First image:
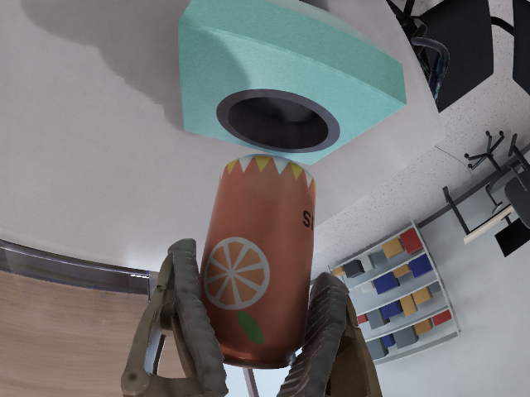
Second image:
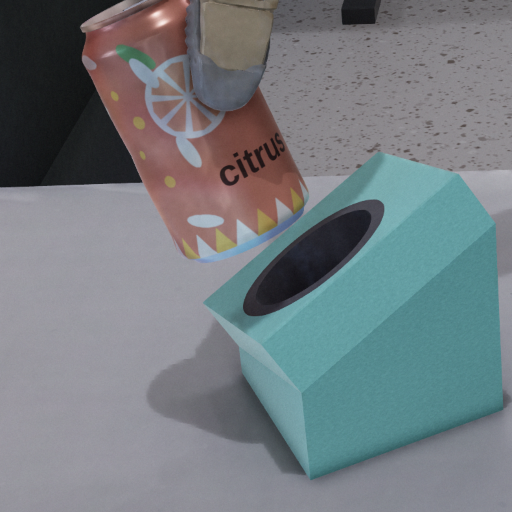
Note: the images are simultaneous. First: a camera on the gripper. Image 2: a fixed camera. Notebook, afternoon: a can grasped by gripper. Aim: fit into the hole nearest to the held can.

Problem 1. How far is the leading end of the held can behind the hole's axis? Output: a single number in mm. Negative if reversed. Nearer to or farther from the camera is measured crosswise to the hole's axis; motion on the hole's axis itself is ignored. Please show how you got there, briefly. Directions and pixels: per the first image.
The first image: leading end at (268,175), hole at (277,127)
The second image: leading end at (250,235), hole at (313,256)
Let g be the gap along the axis, d the offset away from the first image's camera, and s the offset to the right in the first image
s ≈ 0.7 mm
In the first image it looks 34.5 mm out along the axis: 0.88 g + 0.47 d = 34.5
In the second image it looks -16.8 mm across the axis (right is positive): -0.94 d + 0.35 s = -16.8
Solving: g = 29.5 mm, d = 18.1 mm
So: 18.1
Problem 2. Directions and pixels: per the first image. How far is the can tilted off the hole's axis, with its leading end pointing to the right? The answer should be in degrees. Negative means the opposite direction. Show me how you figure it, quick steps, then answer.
Leading end at (268,175)
50 mm back along its center line: (259,244)
If it were straight, that would be at (254,246)
The difference has a component of 4.0 px to the right
At about 1.54 px/mm, that's 4.0 / 1.54 = 2.6 mm
Its tail end leans asin(2.6 / 50) = 3° that way, so its leading end points to the left
So: -3
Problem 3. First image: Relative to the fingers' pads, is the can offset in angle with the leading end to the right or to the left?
Left
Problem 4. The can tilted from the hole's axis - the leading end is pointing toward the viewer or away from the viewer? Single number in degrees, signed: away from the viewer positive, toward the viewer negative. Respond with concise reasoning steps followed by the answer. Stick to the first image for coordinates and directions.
If it were straight, the can would be seen about 73° from end-on
It's seen about 61° from end-on
Its tail end leans 73 - 61 = 12° toward the viewer, so its leading end points away from the viewer
So: 12
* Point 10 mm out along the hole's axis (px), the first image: (274,140)
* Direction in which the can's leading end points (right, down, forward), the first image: [0.13, -0.90, 0.41]
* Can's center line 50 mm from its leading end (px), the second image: (204,140)
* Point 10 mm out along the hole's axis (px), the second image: (300,241)
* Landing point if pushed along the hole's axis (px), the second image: (288,282)
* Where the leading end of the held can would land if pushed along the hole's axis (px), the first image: (276,138)
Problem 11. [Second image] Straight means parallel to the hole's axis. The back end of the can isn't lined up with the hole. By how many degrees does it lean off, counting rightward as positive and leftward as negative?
+13°
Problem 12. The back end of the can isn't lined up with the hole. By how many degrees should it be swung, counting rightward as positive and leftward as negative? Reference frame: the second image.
-13°
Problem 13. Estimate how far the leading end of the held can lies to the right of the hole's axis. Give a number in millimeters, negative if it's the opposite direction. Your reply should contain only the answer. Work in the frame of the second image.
-16.9
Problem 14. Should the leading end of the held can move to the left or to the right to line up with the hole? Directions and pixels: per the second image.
Right
